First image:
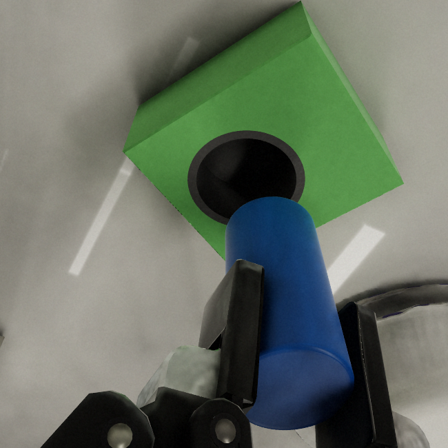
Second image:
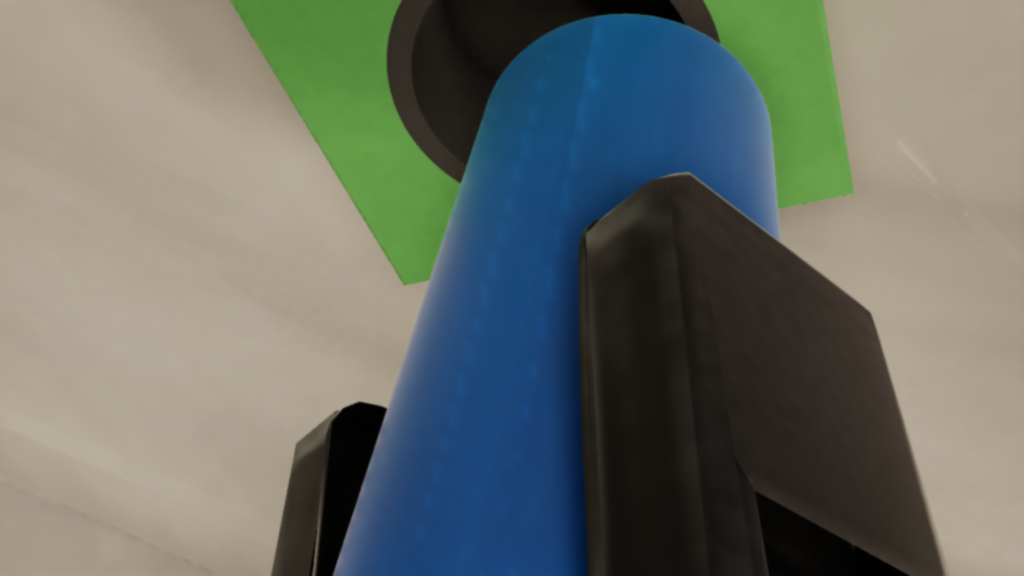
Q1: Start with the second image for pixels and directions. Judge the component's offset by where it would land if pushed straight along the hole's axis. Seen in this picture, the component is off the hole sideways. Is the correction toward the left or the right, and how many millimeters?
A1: Toward the left, 8.6 mm
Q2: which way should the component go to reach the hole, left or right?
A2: left
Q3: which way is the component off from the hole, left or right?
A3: right
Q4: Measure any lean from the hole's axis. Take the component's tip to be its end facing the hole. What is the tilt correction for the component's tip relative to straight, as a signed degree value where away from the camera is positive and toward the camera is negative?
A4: -2°
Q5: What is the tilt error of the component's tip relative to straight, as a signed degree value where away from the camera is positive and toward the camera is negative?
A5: +2°
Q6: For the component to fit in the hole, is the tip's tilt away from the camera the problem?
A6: Yes
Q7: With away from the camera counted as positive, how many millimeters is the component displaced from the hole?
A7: -5.9 mm
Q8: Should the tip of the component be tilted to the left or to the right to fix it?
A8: The tip should be tilted to the left.
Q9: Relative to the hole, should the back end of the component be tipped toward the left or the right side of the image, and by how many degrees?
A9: Toward the right side, 3 degrees
